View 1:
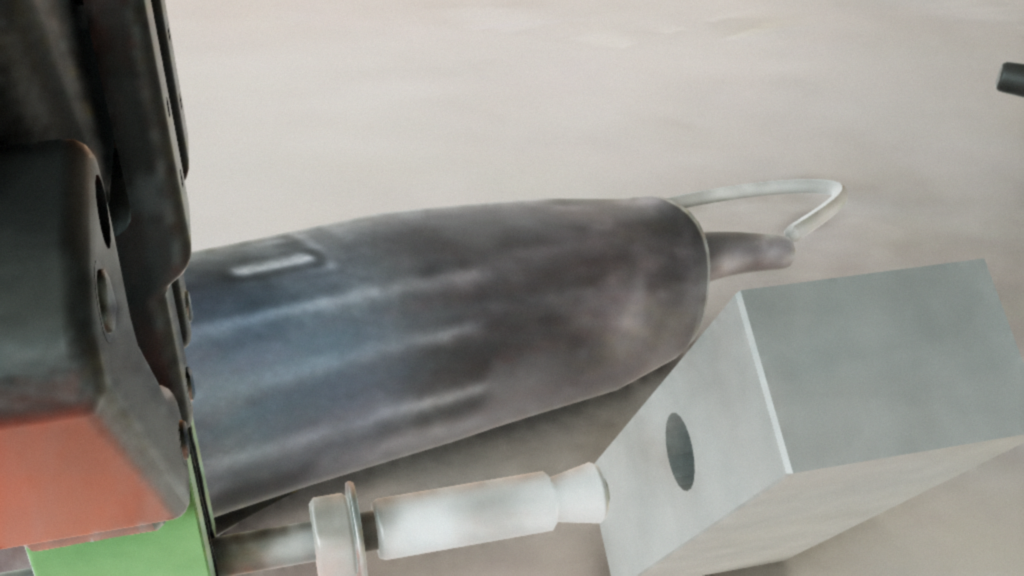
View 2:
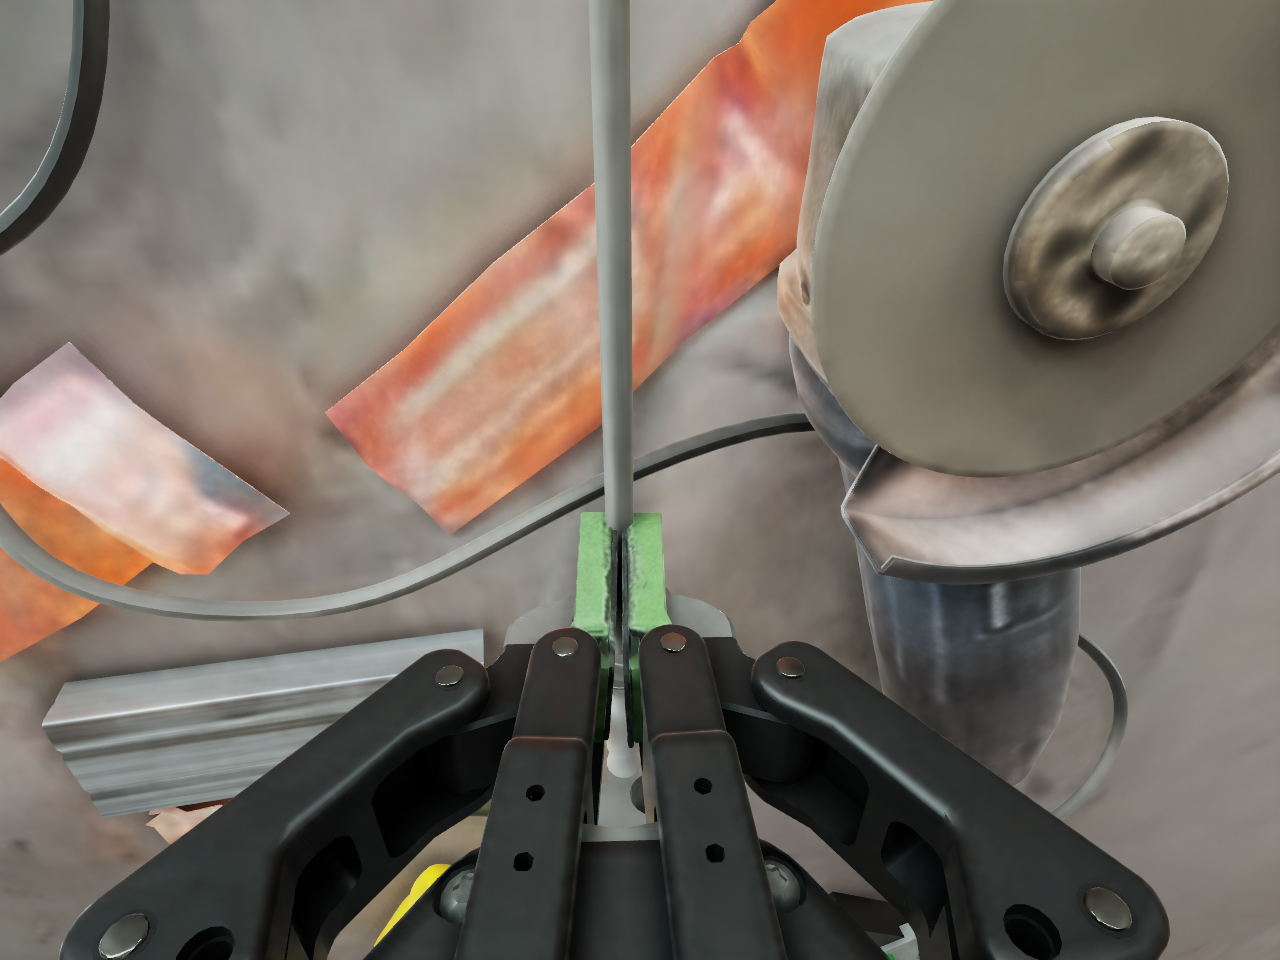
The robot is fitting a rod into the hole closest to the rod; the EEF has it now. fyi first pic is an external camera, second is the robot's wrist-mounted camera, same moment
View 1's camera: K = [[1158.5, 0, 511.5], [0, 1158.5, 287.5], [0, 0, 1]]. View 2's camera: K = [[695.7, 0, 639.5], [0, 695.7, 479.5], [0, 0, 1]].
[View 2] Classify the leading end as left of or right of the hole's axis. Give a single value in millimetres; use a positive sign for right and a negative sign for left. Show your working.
Leading end at [624, 766], hole at [652, 793]
Gap along the axis ≈ 16.3 mm
Pushed straight in, it lands at [624, 800]
Its miss has a component of 27.8 px left
Scale that way ≈ 3.34 px/mm
Offset = 27.8 / 3.34 = 8.3 mm
=> -8.3
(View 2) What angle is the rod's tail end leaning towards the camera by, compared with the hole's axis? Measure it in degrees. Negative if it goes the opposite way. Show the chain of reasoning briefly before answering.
If it were straight, the rod would be seen about 35° from end-on
It's seen about 36° from end-on
Its tail end leans 36 - 35 = 1° away from the camera, so its leading end points towards the camera
=> -1
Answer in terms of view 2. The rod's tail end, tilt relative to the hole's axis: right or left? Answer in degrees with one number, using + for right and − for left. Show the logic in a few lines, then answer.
Leading end at [624, 766]
50 mm back along its center line: [621, 638]
If it were straight, that would be at [622, 639]
The difference has a component of 0.6 px left
At about 4.05 px/mm, that's 0.6 / 4.05 = 0.1 mm
Its tail end leans asin(0.1 / 50) = 0° that way
=> 0
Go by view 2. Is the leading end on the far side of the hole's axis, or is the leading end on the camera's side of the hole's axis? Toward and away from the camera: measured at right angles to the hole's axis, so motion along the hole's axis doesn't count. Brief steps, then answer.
View 2: leading end at [624, 766], hole at [652, 793]
View 1: leading end at [605, 490], hole at [679, 451]
Let g be the gap along the axis, d the offset away from view 2's camera, and s the offset to the right in view 2
s ≈ -8.3 mm
In view 2 it looks 6.8 mm out along the axis: 0.55 g + 0.83 d + 0.03 s = 6.8
In view 1 it looks 13.0 mm out along the axis: 0.95 g + 0.23 d + 0.23 s = 13.0
Solving: g = 16.2 mm, d = -2.3 mm
=> camera's side
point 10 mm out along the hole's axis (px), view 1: [624, 460]
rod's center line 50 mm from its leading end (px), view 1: [298, 543]
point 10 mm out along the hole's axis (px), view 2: [653, 772]
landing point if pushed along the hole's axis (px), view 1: [698, 475]
